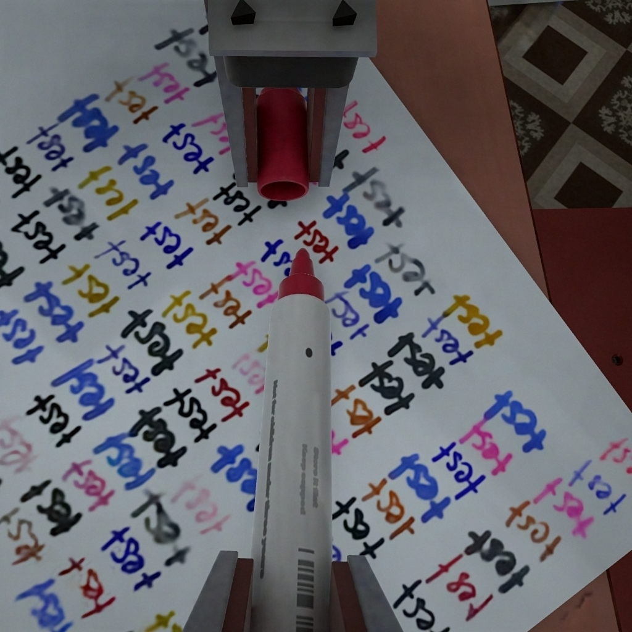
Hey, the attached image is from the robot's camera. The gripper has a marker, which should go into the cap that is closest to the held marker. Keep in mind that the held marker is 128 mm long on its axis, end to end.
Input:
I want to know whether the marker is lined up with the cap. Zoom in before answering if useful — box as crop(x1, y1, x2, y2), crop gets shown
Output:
crop(220, 160, 450, 390)
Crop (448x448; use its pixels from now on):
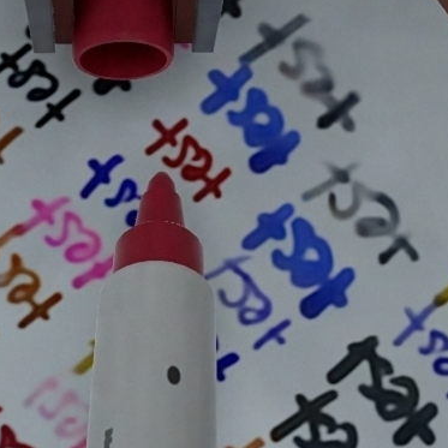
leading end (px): (162, 173)
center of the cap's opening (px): (123, 60)
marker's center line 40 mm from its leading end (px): (154, 372)
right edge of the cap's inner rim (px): (167, 59)
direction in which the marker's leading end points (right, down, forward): [0.01, -0.74, 0.67]
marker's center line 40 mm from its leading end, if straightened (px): (170, 428)
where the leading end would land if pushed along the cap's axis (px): (158, 58)

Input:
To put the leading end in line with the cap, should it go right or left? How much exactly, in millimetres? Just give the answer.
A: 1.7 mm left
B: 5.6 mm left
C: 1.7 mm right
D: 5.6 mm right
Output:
B

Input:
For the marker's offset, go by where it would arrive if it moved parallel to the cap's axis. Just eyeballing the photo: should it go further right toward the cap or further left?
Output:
It should go further left.

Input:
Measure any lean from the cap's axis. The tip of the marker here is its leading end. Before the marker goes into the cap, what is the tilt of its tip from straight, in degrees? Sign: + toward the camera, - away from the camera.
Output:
-30°

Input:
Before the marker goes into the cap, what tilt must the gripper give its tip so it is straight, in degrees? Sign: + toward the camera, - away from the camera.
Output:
+30°

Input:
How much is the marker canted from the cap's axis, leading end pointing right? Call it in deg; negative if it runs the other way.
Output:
3

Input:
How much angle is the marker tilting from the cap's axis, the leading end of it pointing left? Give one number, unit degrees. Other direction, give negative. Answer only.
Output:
-3
